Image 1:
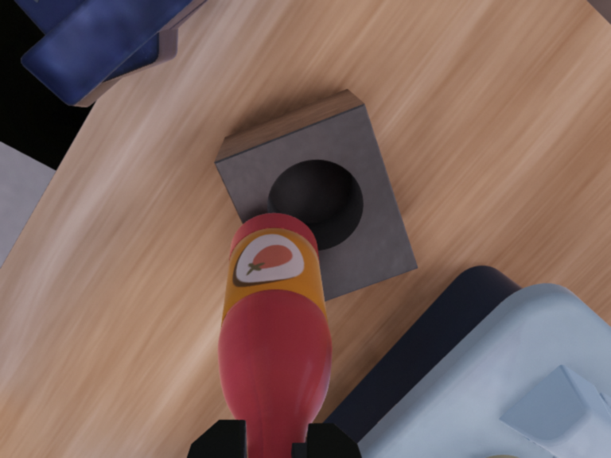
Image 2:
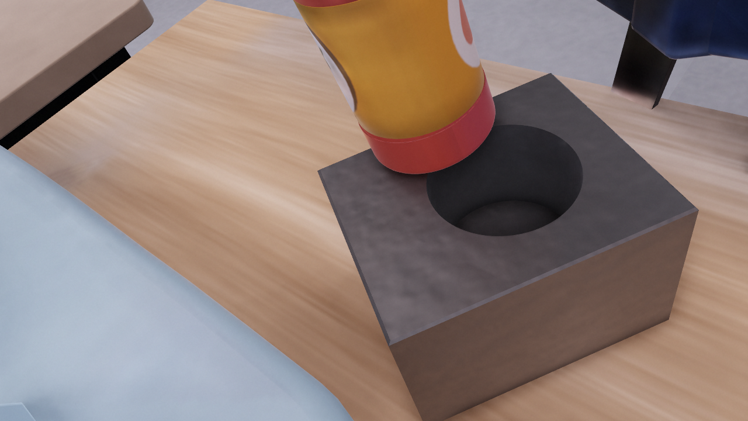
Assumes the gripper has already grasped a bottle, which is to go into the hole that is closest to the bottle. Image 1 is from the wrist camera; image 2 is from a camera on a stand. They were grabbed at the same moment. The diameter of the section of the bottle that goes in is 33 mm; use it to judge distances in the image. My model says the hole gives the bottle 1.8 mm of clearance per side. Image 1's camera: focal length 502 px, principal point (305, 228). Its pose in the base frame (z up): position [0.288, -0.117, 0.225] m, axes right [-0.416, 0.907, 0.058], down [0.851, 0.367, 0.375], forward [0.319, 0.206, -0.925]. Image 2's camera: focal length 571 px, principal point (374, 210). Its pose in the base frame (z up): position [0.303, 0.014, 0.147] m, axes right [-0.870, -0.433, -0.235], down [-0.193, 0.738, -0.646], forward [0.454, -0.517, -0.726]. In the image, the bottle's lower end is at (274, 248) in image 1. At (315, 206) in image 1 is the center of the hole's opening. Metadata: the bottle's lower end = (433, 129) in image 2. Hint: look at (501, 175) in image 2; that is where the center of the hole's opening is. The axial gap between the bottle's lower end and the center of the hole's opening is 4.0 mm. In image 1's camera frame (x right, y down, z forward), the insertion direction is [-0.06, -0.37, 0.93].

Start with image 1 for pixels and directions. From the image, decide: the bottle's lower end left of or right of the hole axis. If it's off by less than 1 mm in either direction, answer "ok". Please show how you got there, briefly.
Leading end at (274, 248), hole at (315, 206)
Gap along the axis ≈ 4.0 mm
Pushed straight in, it lands at (274, 244)
Its miss has a component of 44.9 px left
Scale that way ≈ 2.6 px/mm
Offset = 44.9 / 2.6 = 17.3 mm
Answer: left
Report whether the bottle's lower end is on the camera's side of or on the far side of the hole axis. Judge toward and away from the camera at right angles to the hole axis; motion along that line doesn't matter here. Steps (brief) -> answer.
Image 1: leading end at (274, 248), hole at (315, 206)
Image 2: leading end at (433, 129), hole at (501, 175)
Let g be the gap along the axis, d the offset away from image 1's camera, and s the offset to the right in image 1
s ≈ -17.3 mm
In image 1 it looks 12.1 mm out along the axis: 0.34 g + 0.93 d + 0.12 s = 12.1
In image 2 it looks 13.8 mm out along the axis: 0.69 g - 0.09 d - 0.71 s = 13.8
Solving: g = 4.0 mm, d = 13.8 mm
Answer: far side
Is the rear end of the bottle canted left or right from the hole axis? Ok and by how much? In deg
1° left
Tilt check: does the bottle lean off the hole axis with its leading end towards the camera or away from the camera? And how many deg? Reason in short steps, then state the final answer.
Leading end at (274, 248)
50 mm back along its center line: (274, 339)
If it were straight, that would be at (274, 319)
The difference has a component of 20.8 px away from the camera
At about 2.9 px/mm, that's 20.8 / 2.9 = 7.2 mm
Its rear end leans asin(7.2 / 50) = 8° that way, so its leading end points towards the camera
Answer: 8° towards
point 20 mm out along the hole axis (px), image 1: (319, 226)
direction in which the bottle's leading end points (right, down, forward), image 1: [-0.06, -0.50, 0.86]
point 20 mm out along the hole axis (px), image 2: (495, 111)
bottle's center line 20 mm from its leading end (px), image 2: (407, 68)
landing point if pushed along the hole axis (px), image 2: (435, 141)
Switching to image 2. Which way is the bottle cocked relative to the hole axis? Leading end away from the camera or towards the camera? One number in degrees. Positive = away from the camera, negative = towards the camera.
0
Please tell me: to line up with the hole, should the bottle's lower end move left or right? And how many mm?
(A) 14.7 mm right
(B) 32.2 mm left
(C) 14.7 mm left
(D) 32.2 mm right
A
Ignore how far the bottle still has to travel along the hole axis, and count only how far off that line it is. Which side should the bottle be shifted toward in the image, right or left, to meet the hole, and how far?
Right, 14.7 mm
